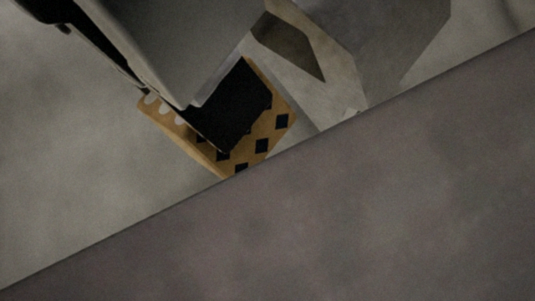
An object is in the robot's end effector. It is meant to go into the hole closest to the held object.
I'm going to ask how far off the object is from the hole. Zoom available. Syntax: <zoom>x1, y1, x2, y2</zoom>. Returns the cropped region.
<zoom>110, 0, 370, 260</zoom>
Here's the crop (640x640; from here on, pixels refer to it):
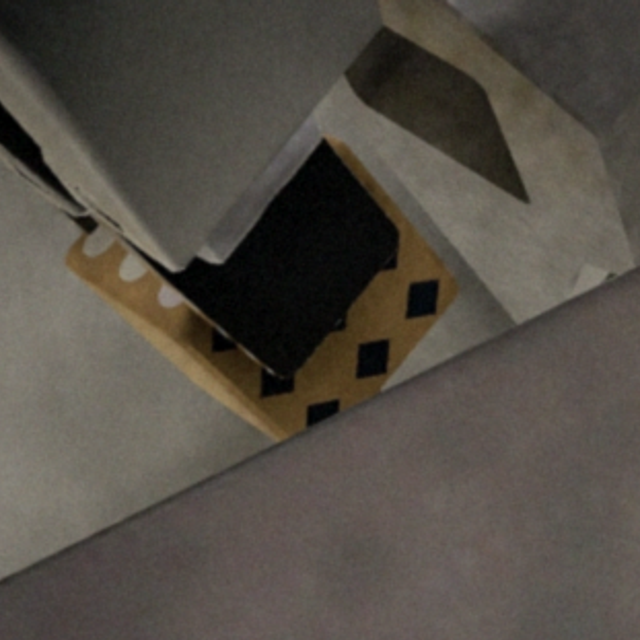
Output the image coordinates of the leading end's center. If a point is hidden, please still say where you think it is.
(340, 184)
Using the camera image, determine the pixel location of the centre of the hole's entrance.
(413, 92)
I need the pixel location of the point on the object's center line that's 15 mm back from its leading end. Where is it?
(261, 277)
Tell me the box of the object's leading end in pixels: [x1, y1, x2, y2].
[210, 80, 470, 290]
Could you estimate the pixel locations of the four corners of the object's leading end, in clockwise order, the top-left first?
(210, 80), (344, 136), (470, 290), (336, 223)
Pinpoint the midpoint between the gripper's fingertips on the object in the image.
(249, 248)
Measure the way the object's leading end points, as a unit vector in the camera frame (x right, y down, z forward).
[0.63, -0.76, 0.14]
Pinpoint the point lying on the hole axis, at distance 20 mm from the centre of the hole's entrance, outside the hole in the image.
(313, 213)
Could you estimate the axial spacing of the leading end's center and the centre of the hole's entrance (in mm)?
15.6
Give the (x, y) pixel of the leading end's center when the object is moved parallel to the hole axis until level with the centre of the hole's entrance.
(419, 88)
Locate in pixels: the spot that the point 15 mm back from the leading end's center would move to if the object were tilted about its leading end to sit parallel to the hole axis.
(262, 278)
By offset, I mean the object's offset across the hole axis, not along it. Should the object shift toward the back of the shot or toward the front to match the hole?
Toward the back
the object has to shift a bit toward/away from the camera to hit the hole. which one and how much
away, 2.9 mm
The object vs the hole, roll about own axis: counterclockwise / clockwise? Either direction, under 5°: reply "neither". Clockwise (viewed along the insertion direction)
Counterclockwise
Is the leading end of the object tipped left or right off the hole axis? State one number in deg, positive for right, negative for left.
1
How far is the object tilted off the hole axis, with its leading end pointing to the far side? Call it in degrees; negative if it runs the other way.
1
